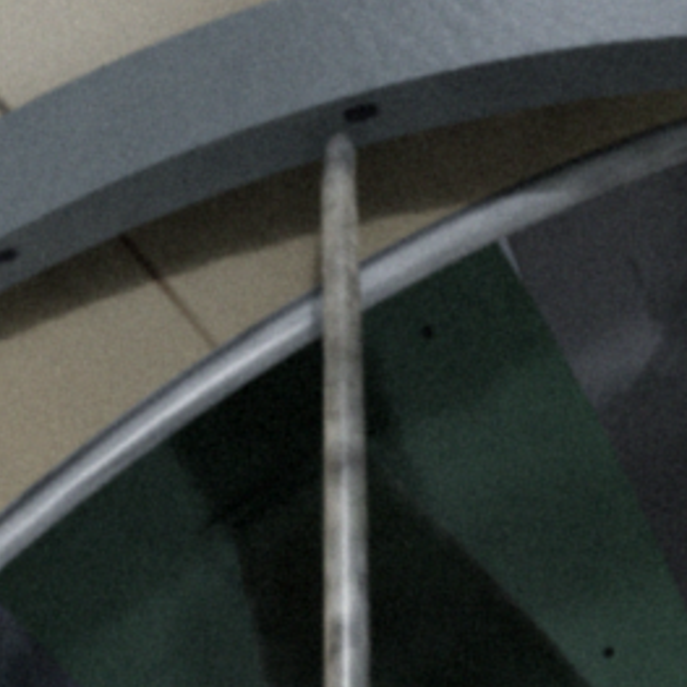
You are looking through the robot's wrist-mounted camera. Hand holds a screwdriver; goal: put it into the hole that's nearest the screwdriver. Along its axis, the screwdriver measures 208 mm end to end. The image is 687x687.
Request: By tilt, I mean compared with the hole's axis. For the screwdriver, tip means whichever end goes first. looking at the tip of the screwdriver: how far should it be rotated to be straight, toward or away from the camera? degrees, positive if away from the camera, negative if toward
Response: -22°
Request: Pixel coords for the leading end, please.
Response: [340, 134]
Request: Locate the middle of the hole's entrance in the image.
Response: [361, 113]
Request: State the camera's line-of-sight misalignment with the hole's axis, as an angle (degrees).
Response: 57°
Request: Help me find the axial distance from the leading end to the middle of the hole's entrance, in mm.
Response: 3 mm
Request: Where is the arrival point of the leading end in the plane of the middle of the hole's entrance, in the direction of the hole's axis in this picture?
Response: [336, 123]
